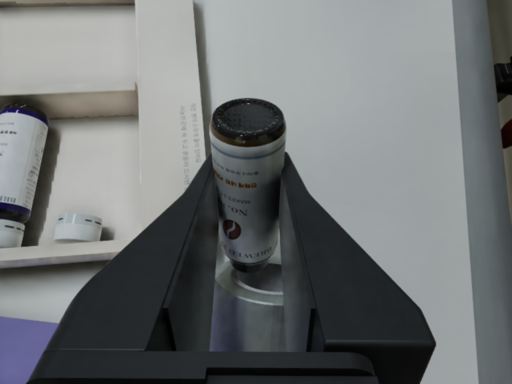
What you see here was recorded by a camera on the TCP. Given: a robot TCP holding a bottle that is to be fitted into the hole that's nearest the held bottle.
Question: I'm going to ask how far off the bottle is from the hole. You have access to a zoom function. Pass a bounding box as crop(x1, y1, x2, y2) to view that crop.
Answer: crop(90, 120, 340, 370)
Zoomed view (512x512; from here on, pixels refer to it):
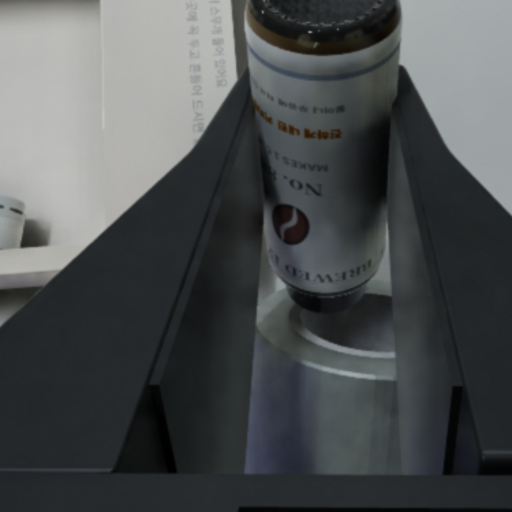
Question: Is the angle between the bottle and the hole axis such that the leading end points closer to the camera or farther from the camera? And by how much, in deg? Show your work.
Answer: If it were straight, the bottle would be seen about 70° from end-on
It's seen about 37° from end-on
Its tail end leans 70 - 37 = 33° closer to the camera, so its leading end points farther from the camera
=> 33 deg farther
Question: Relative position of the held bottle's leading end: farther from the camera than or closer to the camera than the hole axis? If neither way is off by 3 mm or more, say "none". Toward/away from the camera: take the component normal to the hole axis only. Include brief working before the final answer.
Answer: Leading end at (326, 278), hole at (372, 319)
Gap along the axis ≈ 6.0 mm
Pushed straight in, it lands at (324, 304)
Its miss has a component of 11.0 px farther from the camera
Scale that way ≈ 1.86 px/mm
Offset = 11.0 / 1.86 = 5.9 mm
=> Farther
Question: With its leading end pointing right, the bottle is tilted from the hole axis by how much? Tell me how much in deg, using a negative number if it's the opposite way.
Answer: 2
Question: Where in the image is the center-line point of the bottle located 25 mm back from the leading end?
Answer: (325, 197)
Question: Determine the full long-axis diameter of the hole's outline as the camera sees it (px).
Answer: 145
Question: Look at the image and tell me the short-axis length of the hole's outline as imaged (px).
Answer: 57
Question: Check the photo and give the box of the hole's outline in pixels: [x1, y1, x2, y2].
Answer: [300, 293, 444, 352]
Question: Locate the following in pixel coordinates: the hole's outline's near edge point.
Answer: (372, 351)
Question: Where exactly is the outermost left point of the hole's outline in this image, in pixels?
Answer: (300, 313)
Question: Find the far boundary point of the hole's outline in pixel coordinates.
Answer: (372, 293)
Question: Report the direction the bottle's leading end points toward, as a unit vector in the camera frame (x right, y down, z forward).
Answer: [-0.01, 0.73, 0.69]
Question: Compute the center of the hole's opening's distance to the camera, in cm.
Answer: 15.8 cm
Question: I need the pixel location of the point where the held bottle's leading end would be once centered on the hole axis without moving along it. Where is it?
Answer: (374, 292)
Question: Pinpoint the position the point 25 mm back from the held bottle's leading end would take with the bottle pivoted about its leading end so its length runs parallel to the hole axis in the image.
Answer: (334, 162)
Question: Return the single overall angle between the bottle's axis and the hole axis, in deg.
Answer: 34
